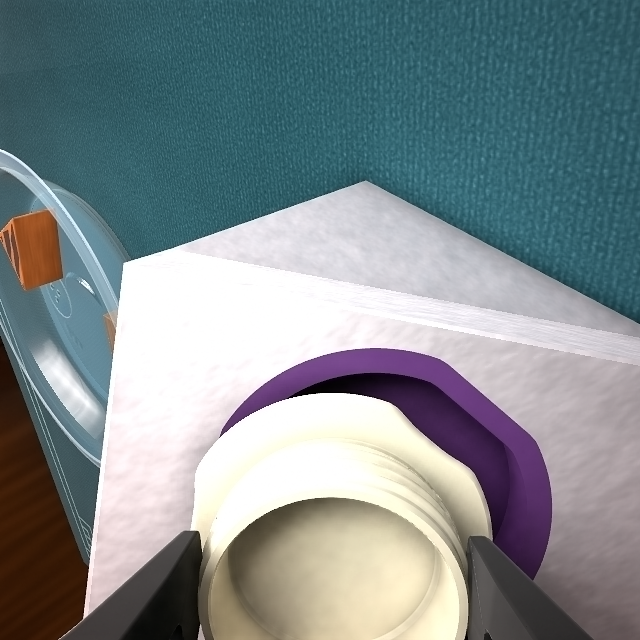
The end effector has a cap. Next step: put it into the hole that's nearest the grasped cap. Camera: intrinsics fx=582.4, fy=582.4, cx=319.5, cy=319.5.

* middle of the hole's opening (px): (373, 517)
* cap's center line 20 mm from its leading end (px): (332, 603)
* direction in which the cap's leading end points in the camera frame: [0.03, -0.20, 0.98]
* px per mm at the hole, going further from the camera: 4.2
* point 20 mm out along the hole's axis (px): (379, 576)
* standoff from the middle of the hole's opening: 7.3 mm
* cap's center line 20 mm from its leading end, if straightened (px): (332, 603)
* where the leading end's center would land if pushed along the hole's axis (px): (334, 518)
